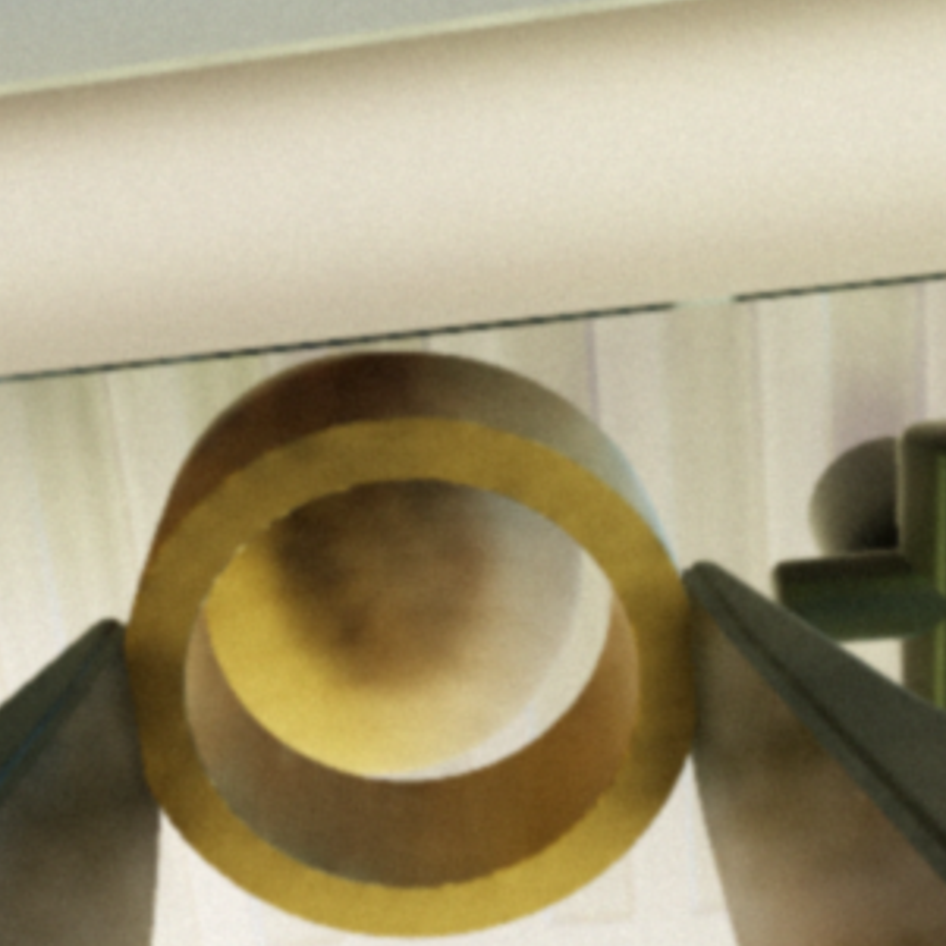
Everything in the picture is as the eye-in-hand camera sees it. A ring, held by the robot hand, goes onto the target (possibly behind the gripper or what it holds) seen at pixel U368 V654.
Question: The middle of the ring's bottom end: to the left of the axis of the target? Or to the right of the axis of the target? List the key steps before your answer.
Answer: Leading end at (408, 601), target at (368, 654)
Gap along the axis ≈ 9.8 mm
Pushed straight on, it lands at (406, 552)
Its miss has a component of 38.9 px right
Scale that way ≈ 11.78 px/mm
Offset = 38.9 / 11.78 = 3.3 mm
=> right

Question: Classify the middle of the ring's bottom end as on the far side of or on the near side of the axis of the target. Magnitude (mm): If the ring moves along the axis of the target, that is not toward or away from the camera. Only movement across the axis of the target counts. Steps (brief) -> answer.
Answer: Leading end at (408, 601), target at (368, 654)
Gap along the axis ≈ 9.8 mm
Pushed straight on, it lands at (406, 552)
Its miss has a component of 101.9 px to the near side
Scale that way ≈ 10.75 px/mm
Offset = 101.9 / 10.75 = 9.5 mm
=> near side, 9.5 mm
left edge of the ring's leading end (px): (147, 603)
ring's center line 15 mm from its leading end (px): (411, 689)
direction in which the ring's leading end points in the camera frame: [0.01, -0.33, 0.94]
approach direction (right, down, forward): [0.01, -0.33, 0.94]
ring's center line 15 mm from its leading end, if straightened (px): (410, 690)
